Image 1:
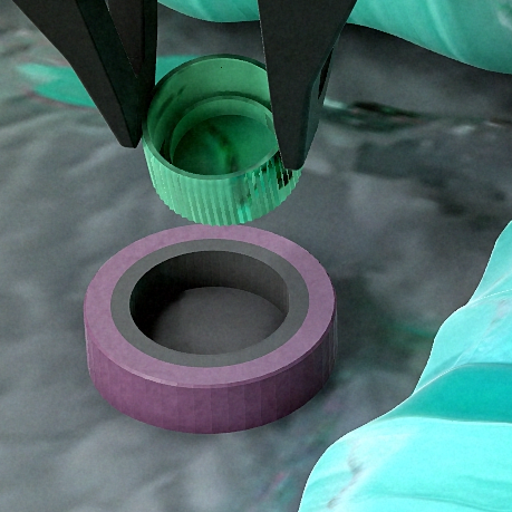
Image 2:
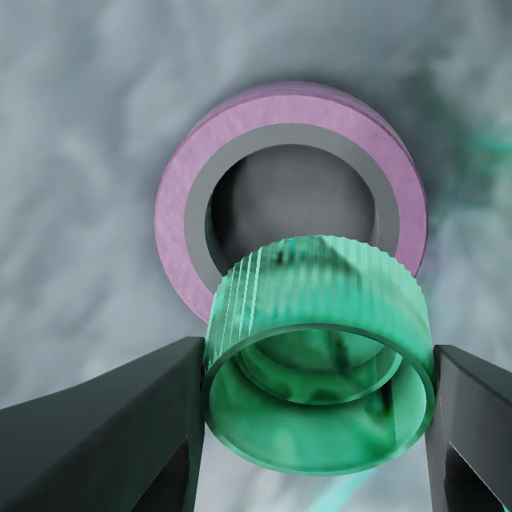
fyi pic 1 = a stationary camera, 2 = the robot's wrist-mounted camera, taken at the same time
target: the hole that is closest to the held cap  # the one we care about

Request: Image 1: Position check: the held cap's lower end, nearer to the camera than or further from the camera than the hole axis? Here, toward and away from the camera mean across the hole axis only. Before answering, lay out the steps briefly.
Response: Image 1: leading end at (227, 163), hole at (209, 301)
Image 2: leading end at (319, 313), hole at (292, 229)
Let g be the gap along the axis, d the offset away from image 1's camera, and s the offset to the right in image 1
s ≈ 4.9 mm
In image 1 it looks 27.8 mm out along the axis: 0.76 g + 0.65 d = 27.8
In image 2 it looks 12.2 mm out along the axis: 0.33 g - 0.89 d - 0.3 s = 12.2
Solving: g = 37.7 mm, d = -1.4 mm
Answer: nearer
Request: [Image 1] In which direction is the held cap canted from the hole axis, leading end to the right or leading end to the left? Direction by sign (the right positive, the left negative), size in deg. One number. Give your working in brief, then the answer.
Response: Leading end at (227, 163)
10 mm back along its center line: (221, 136)
If it were straight, that would be at (225, 124)
The difference has a component of 4.9 px to the left
At about 4.98 px/mm, that's 4.9 / 4.98 = 1.0 mm
Its back end leans asin(1.0 / 10) = 6° that way, so its leading end points to the right
Answer: 6
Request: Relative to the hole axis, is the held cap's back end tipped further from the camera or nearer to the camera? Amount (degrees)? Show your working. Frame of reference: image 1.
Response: If it were straight, the held cap would be seen about 52° from end-on
It's seen about 35° from end-on
Its back end leans 52 - 35 = 17° nearer to the camera, so its leading end points further from the camera
Answer: 17 degrees nearer
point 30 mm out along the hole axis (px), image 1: (204, 190)
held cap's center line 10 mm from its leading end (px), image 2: (318, 365)
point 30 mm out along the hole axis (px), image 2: (287, 292)
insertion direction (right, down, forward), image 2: [-0.03, -0.29, 0.96]
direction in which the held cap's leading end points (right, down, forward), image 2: [0.00, -0.58, 0.82]
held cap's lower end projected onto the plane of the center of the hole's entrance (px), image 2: (317, 229)
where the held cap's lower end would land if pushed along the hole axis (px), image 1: (233, 304)
